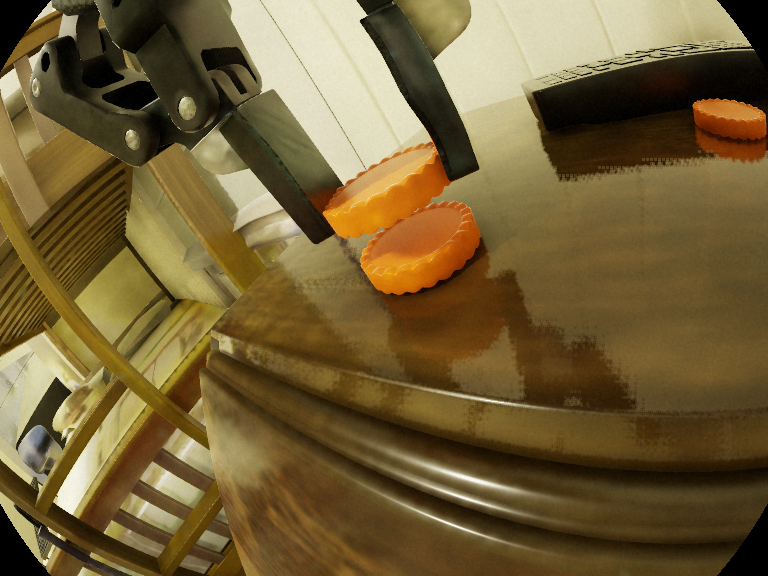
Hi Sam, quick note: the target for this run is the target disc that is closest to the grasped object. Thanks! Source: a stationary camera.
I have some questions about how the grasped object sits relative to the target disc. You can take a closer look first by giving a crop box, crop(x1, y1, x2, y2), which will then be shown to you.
crop(290, 110, 500, 320)
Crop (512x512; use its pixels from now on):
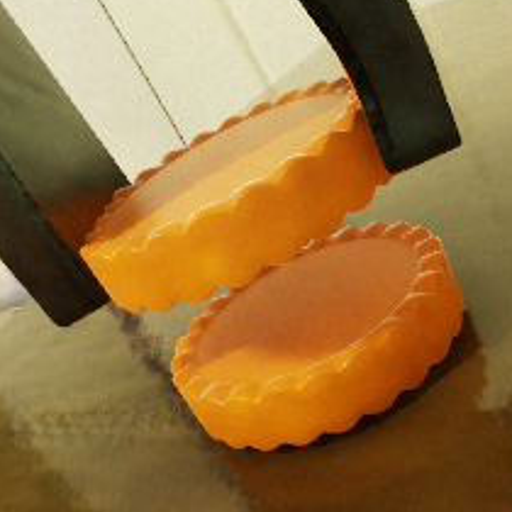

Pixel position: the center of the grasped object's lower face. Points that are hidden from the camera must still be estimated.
[253, 214]

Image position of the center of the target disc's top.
[299, 299]

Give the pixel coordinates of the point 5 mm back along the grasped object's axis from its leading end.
[227, 171]

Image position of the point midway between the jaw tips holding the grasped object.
[249, 196]

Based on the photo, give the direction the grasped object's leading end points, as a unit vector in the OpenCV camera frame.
[0.49, 0.71, 0.51]

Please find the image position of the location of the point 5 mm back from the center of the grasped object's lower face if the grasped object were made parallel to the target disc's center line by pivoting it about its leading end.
[228, 171]
